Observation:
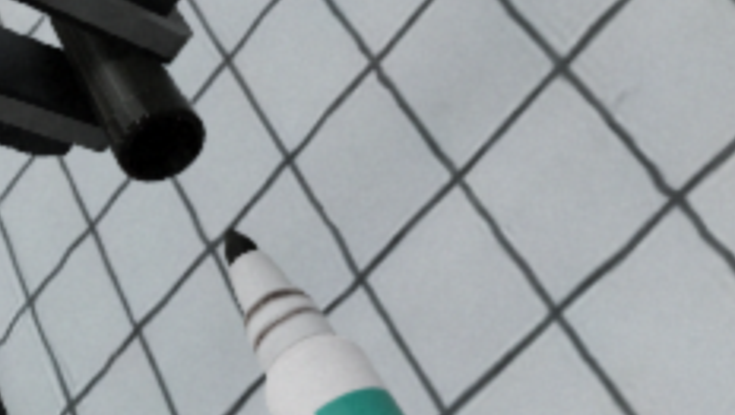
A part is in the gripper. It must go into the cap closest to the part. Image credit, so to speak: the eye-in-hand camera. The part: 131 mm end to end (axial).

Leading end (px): (228, 231)
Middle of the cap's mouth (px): (163, 147)
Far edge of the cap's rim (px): (176, 170)
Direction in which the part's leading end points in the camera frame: [-0.40, -0.67, 0.62]
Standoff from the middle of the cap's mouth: 2.17 cm
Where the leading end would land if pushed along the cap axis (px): (179, 147)
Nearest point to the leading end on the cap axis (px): (211, 232)
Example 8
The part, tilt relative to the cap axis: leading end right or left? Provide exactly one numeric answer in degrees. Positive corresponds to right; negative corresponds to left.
0
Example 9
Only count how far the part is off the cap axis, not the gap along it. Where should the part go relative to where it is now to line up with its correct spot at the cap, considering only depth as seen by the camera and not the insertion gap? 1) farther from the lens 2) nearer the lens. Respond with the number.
2
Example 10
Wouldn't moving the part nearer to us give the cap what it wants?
Yes
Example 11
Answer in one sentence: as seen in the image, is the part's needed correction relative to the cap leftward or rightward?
Its needed correction is leftward.
